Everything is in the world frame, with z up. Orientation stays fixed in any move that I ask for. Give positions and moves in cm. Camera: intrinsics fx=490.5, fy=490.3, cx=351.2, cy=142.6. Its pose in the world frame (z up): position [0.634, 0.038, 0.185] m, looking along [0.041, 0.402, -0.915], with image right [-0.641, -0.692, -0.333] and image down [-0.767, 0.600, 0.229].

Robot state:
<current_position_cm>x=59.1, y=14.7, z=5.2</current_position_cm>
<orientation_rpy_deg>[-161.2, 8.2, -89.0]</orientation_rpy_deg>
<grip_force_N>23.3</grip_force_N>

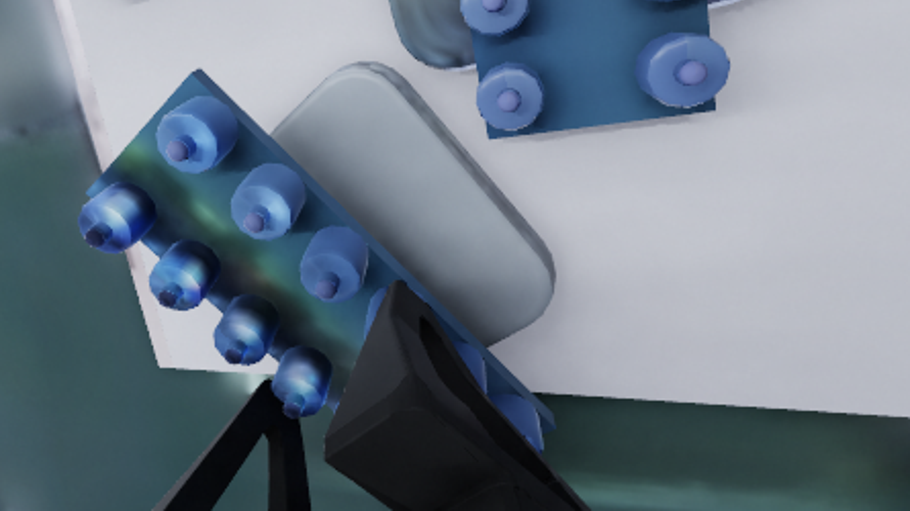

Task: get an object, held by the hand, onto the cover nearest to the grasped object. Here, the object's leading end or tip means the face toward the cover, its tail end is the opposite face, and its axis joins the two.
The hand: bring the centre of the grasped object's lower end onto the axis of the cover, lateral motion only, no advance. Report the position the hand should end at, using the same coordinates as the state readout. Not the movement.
x=59.4, y=14.4, z=5.2
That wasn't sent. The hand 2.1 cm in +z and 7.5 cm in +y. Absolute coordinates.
x=59.1, y=22.2, z=7.3
